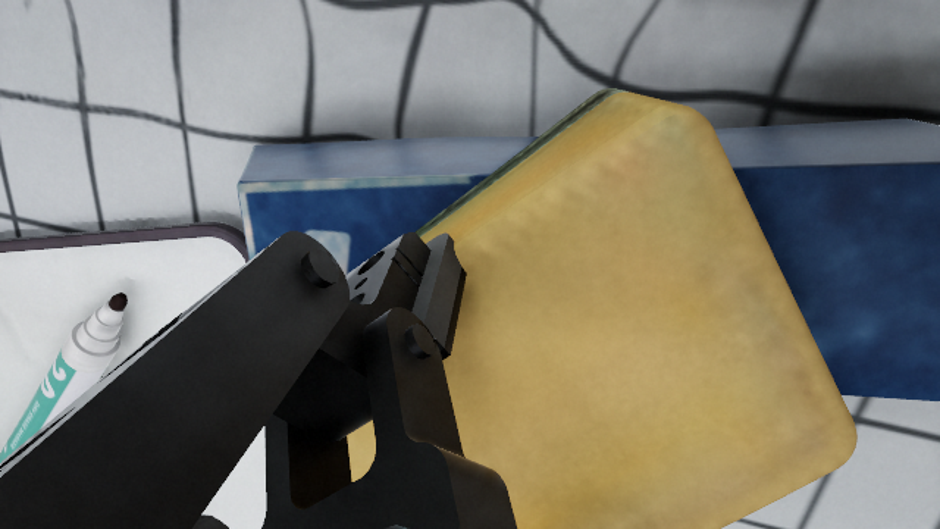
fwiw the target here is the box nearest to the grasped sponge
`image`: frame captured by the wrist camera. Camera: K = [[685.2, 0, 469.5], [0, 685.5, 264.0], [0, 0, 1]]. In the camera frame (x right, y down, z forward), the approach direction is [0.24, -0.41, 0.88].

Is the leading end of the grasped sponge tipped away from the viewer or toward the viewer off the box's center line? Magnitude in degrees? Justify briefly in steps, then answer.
Leading end at (519, 342)
30 mm back along its center line: (499, 407)
If it were straight, that would be at (493, 419)
The difference has a component of 12.9 px toward the viewer
At about 4.0 px/mm, that's 12.9 / 4.0 = 3.2 mm
Its tail end leans asin(3.2 / 30) = 6° that way, so its leading end points away from the viewer
So: away, 6°
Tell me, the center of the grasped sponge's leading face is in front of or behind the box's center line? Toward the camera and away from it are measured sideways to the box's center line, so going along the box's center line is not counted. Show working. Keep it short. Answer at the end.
Leading end at (519, 342), box at (593, 283)
Gap along the axis ≈ 8.8 mm
Pushed straight on, it lands at (525, 324)
Its miss has a component of 57.6 px away from the viewer
Scale that way ≈ 3.6 px/mm
Offset = 57.6 / 3.6 = 16.0 mm
So: behind
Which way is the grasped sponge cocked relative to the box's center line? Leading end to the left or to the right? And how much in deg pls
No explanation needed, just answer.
left, 1°
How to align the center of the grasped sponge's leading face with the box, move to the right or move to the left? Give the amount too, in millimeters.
right, 13.2 mm
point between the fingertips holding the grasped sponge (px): (521, 387)
